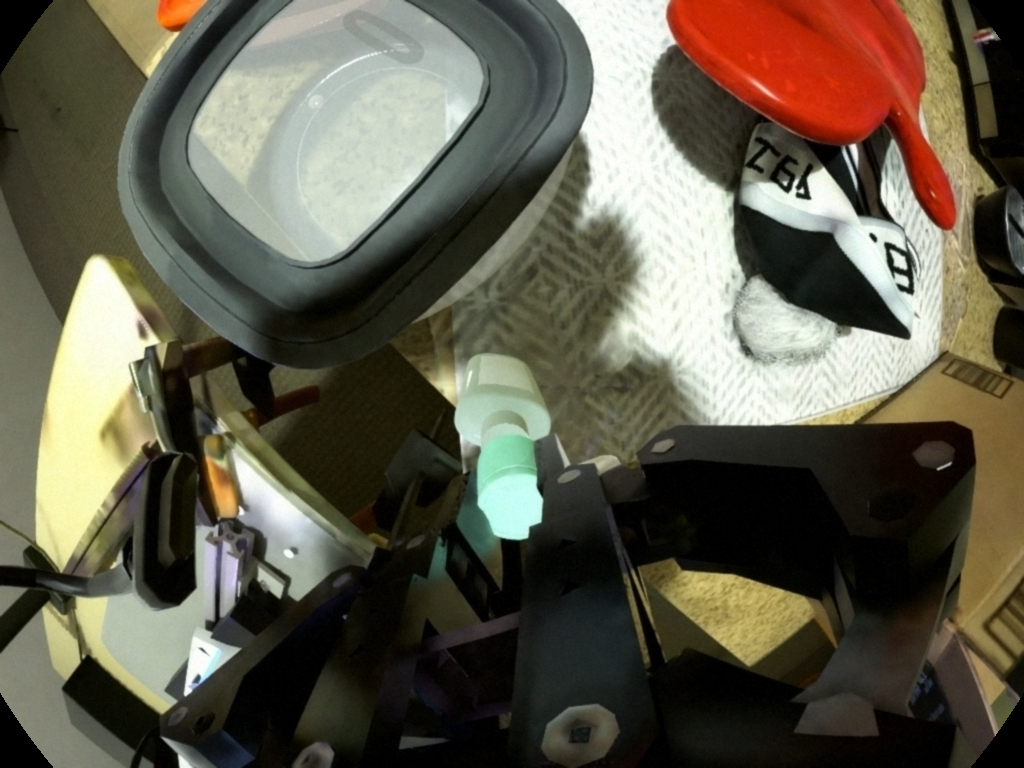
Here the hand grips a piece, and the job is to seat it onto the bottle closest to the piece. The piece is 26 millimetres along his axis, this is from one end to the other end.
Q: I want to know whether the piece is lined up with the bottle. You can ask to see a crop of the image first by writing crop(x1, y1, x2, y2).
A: crop(430, 410, 570, 550)
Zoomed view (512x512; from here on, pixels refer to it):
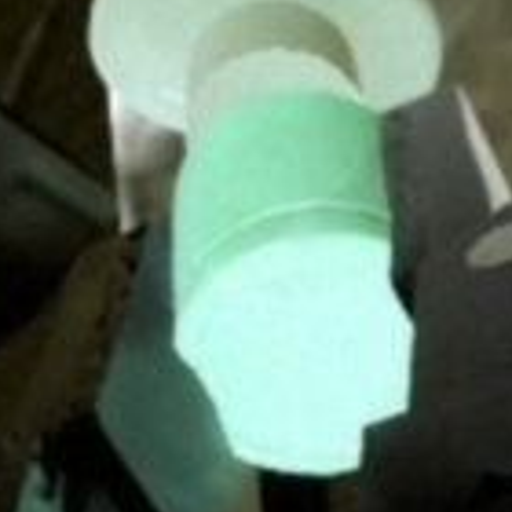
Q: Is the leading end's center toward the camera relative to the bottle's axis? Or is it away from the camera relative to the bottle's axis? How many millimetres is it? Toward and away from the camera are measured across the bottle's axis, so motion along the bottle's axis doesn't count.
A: away, 2.6 mm
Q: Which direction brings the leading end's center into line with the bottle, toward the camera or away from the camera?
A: toward
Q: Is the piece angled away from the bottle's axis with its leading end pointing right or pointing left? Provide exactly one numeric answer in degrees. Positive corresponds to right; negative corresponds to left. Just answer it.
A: -1
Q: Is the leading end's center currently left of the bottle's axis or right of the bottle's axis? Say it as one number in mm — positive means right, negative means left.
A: 1.4
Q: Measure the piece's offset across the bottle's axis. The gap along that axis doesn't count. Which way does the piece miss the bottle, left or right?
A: right
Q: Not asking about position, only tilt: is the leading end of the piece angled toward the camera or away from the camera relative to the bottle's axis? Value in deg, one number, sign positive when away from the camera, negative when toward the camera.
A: -1
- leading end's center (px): [299, 201]
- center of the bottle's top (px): [276, 134]
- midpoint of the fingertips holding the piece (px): [317, 274]
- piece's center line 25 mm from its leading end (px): [322, 358]
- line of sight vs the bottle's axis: 25 degrees
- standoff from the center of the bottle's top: 9.2 mm
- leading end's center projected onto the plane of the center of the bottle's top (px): [294, 157]
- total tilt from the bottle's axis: 1 degree
